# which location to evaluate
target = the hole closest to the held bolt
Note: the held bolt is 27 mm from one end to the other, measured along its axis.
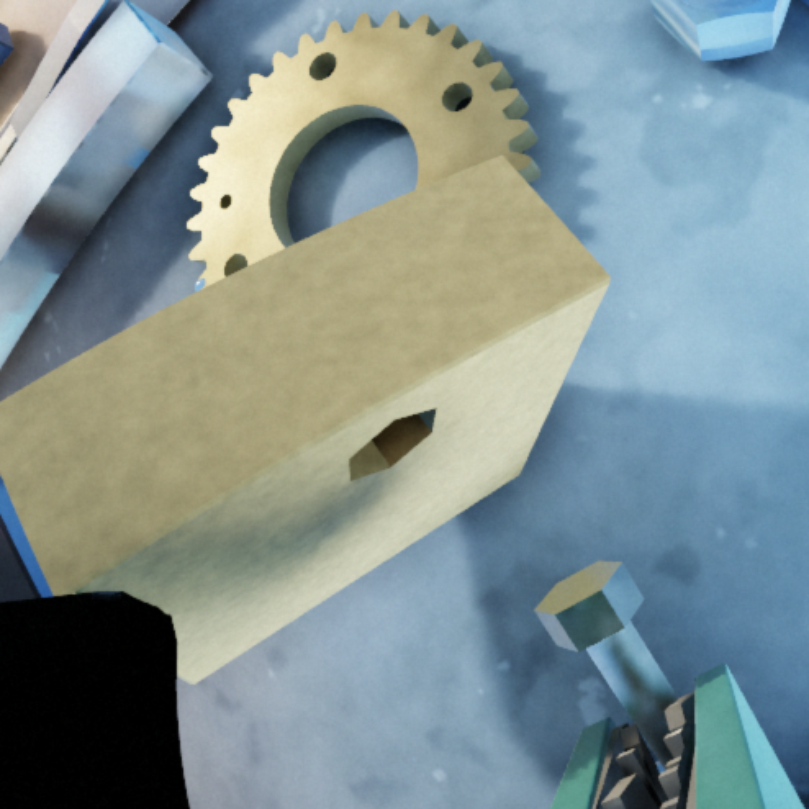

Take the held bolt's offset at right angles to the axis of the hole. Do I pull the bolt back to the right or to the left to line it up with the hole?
left

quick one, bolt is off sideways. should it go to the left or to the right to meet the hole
to the left

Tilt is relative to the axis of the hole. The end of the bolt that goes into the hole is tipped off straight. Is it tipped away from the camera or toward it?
toward

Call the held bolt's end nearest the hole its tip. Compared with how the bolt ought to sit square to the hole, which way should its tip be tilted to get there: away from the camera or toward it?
Away from the camera

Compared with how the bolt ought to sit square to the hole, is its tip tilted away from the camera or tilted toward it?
Toward it
